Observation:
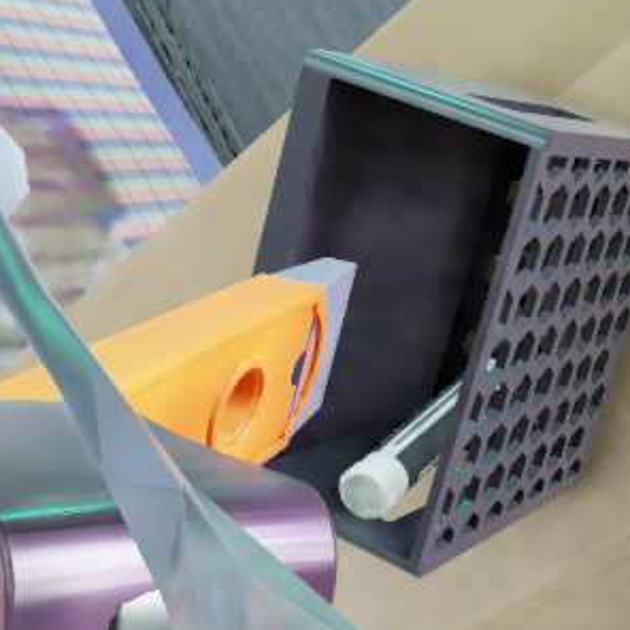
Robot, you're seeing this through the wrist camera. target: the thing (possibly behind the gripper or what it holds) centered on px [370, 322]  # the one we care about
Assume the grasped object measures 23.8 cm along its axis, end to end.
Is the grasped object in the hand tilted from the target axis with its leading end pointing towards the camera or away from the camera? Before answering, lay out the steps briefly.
Leading end at [323, 333]
50 mm back along its center line: [239, 383]
If it were straight, that would be at [204, 355]
The difference has a component of 25.6 px towards the camera
At about 3.52 px/mm, that's 25.6 / 3.52 = 7.3 mm
Its back end leans asin(7.3 / 50) = 8° that way, so its leading end points away from the camera
Final answer: Away
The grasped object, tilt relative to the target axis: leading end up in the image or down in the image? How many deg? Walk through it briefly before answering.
Leading end at [323, 333]
50 mm back along its center line: [239, 383]
If it were straight, that would be at [204, 355]
The difference has a component of 33.7 px down in the image
At about 4.37 px/mm, that's 33.7 / 4.37 = 7.7 mm
Its back end leans asin(7.7 / 50) = 9° that way, so its leading end points up in the image
Final answer: Up, 9°
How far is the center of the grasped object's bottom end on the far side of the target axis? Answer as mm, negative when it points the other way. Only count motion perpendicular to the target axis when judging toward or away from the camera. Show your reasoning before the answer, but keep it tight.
Leading end at [323, 333], target at [370, 322]
Gap along the axis ≈ 29.3 mm
Pushed straight in, it lands at [379, 322]
Its miss has a component of 8.5 px towards the camera
Scale that way ≈ 2.99 px/mm
Offset = 8.5 / 2.99 = 2.8 mm
Final answer: -2.8
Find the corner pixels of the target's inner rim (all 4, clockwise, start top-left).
[331, 76], [532, 146], [409, 561], [232, 474]
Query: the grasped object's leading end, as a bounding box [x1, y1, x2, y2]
[290, 253, 357, 409]
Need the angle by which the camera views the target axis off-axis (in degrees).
31°
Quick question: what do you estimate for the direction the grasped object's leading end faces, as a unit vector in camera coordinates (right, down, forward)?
[0.24, -0.27, 0.93]
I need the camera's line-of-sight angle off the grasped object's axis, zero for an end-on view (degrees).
27°
